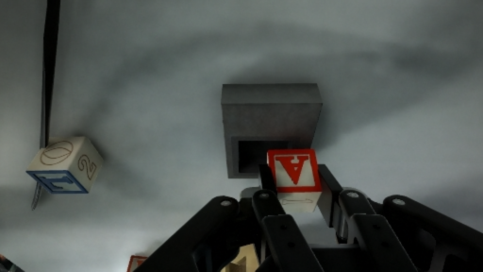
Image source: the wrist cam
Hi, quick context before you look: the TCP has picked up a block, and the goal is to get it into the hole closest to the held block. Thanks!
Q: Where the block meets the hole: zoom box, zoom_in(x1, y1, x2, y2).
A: zoom_in(200, 62, 410, 272)
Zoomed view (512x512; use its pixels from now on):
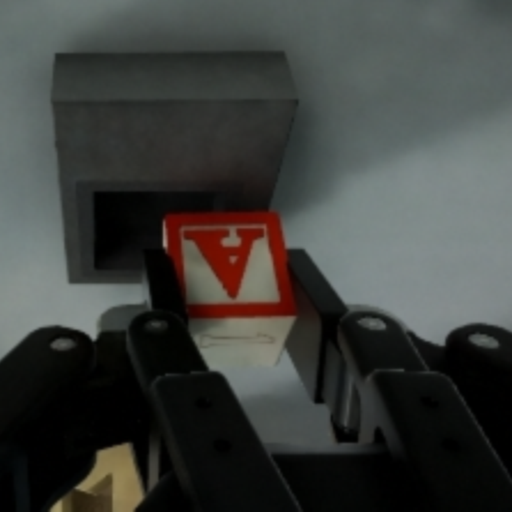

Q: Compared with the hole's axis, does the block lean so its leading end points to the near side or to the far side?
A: near side

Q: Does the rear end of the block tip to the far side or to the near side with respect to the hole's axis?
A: far side

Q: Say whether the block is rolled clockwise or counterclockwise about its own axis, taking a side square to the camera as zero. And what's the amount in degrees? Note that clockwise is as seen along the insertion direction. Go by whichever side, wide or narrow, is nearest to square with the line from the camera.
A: clockwise, 9°

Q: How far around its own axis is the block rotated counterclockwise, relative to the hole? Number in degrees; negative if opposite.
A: +2

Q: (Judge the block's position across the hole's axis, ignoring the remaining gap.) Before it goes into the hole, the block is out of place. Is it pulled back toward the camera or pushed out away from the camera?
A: Pushed out

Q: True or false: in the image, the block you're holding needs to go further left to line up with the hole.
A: True
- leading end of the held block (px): (215, 242)
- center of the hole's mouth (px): (156, 233)
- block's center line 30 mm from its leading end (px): (229, 343)
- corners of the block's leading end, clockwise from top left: (164, 212), (278, 209), (261, 268), (161, 271)
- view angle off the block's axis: 58°
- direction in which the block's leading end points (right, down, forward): [0.00, -0.79, 0.62]
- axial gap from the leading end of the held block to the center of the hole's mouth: 1.6 mm
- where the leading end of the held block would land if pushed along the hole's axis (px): (215, 238)
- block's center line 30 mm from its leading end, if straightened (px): (229, 339)
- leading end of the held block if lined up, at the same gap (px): (156, 238)
